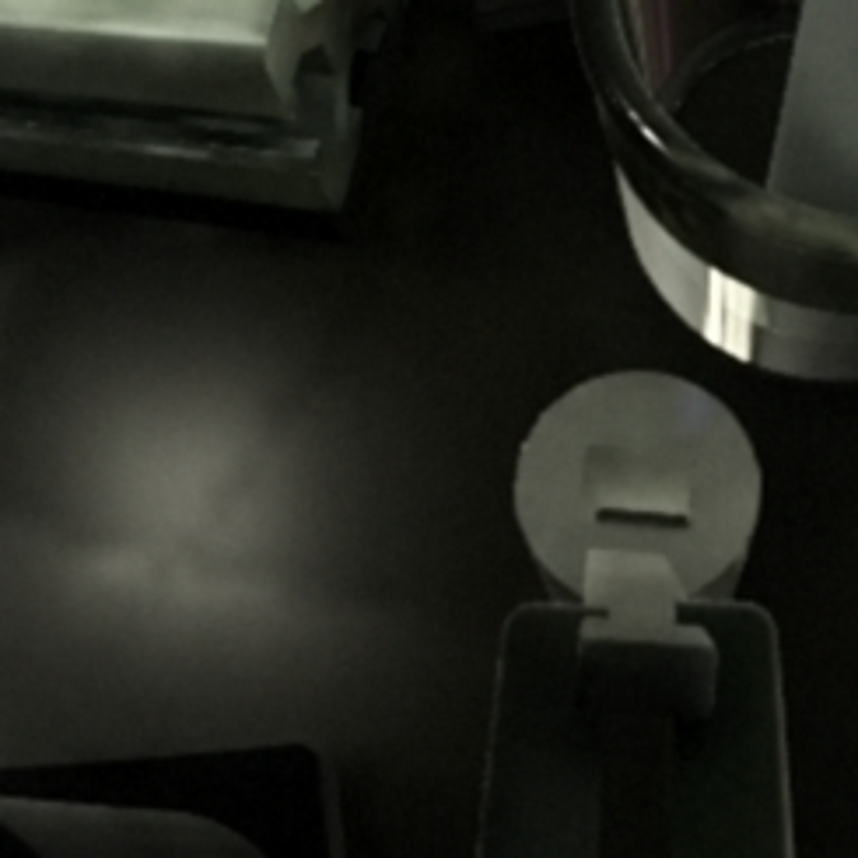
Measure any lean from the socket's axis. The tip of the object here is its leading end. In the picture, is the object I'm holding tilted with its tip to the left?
Yes

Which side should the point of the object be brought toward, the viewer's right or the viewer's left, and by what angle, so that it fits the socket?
The viewer's right, 2°

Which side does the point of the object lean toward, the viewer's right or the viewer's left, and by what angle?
The viewer's left, 2°

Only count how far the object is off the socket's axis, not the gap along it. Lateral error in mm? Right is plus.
-1.2 mm

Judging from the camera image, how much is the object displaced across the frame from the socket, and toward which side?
1.2 mm toward the left

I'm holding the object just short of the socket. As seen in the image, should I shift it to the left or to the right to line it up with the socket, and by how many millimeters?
To the right, 1.2 mm

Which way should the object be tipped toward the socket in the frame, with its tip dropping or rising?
dropping

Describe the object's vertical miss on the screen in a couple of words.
Too far down
